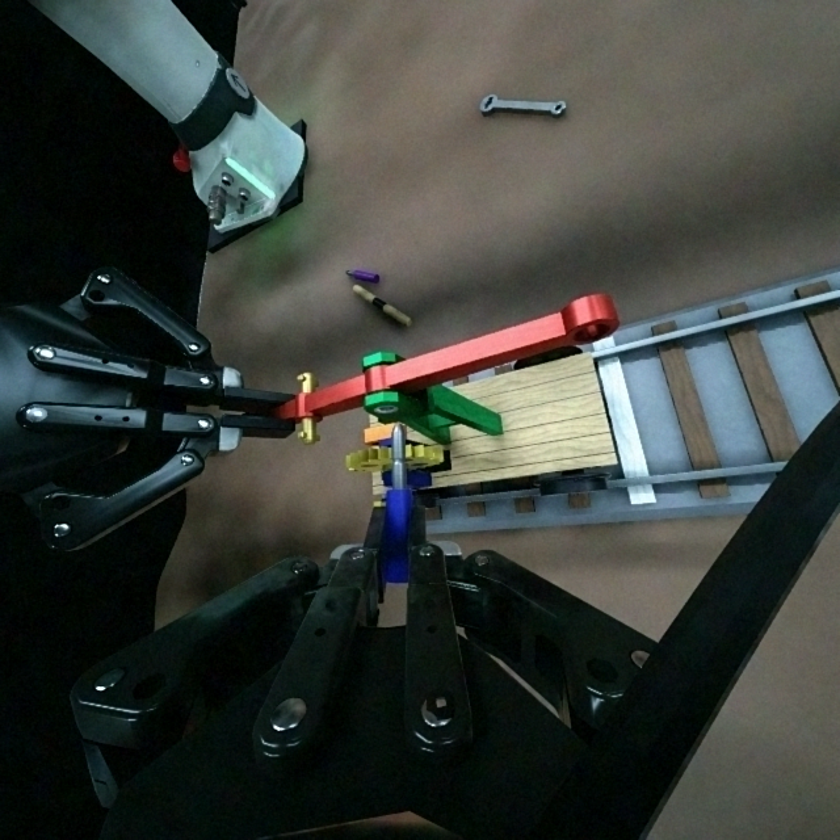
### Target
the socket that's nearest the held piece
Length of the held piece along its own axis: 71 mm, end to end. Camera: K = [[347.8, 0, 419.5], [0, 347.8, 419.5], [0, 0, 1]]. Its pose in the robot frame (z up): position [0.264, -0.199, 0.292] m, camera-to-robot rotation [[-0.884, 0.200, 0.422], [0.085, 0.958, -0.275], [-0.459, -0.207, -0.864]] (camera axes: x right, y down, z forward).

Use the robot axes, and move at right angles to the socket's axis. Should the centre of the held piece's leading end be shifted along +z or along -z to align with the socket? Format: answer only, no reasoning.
+z
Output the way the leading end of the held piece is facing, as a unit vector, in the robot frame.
[-0.06, -1.00, 0.00]
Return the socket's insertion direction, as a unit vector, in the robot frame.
[0.00, -1.00, 0.01]
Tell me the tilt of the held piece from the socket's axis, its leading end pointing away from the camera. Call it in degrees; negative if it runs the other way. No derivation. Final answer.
-1
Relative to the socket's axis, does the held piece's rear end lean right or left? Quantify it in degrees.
left, 3°
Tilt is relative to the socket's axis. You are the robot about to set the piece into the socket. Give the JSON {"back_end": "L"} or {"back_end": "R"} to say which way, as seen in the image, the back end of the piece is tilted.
{"back_end": "L"}
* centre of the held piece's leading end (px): (398, 425)
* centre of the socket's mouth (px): (386, 409)
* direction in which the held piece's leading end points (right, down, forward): [-0.03, -0.97, 0.25]
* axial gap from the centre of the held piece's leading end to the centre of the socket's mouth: 8.2 mm
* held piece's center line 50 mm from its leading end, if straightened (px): (405, 530)
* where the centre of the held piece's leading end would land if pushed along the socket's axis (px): (397, 410)
